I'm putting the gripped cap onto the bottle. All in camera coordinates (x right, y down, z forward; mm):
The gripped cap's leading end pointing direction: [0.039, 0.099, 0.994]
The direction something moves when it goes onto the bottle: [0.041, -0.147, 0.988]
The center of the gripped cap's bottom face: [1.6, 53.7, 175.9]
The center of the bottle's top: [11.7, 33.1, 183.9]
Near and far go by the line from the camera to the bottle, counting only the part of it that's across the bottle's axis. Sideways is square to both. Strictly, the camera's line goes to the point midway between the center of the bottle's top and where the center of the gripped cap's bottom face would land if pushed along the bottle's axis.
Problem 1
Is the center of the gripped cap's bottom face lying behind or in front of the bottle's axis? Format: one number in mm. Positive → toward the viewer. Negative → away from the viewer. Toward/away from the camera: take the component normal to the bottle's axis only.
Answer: -19.3
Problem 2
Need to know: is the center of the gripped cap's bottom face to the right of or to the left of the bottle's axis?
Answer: Left
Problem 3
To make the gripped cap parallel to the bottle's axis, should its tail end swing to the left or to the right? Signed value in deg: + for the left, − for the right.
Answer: 0.0
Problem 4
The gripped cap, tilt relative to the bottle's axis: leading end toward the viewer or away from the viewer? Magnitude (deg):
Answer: Away, 14.2°
